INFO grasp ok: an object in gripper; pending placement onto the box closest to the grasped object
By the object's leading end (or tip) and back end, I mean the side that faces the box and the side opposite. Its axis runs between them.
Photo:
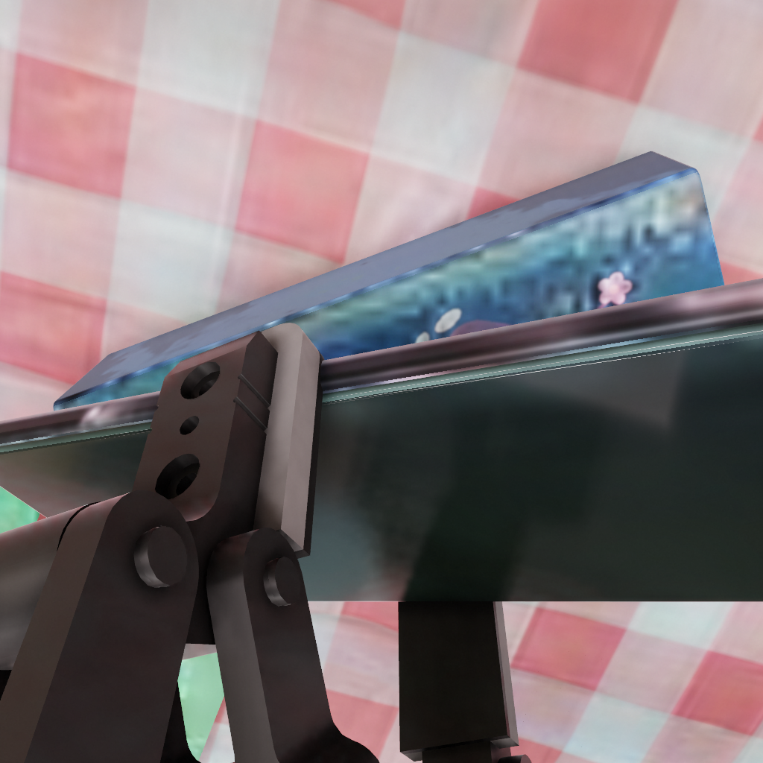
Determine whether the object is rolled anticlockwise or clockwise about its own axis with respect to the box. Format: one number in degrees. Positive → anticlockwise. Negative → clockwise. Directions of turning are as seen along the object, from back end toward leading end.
1

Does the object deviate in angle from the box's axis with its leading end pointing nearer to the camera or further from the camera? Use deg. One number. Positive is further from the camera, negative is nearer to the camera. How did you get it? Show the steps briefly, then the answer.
If it were straight, the object would be seen about 31° from end-on
It's seen about 61° from end-on
Its back end leans 61 - 31 = 30° further from the camera, so its leading end points nearer to the camera
Answer: -30

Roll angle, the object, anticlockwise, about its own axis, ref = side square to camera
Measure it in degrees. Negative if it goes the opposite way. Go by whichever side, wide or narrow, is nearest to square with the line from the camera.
34

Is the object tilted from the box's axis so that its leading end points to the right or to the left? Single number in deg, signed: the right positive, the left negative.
5

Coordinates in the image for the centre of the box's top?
(388, 404)

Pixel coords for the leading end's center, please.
(375, 484)

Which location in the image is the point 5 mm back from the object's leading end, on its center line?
(370, 507)

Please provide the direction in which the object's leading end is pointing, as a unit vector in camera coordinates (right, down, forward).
[0.20, -0.77, 0.60]

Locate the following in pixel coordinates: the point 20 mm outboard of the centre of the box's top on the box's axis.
(382, 443)

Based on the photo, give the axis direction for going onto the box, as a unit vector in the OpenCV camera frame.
[0.07, -0.39, 0.92]

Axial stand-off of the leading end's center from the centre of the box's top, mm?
37.4 mm

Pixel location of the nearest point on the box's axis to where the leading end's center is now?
(377, 485)

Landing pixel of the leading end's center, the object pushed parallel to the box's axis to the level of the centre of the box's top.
(387, 403)

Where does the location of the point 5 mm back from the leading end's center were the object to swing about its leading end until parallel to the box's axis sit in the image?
(373, 498)
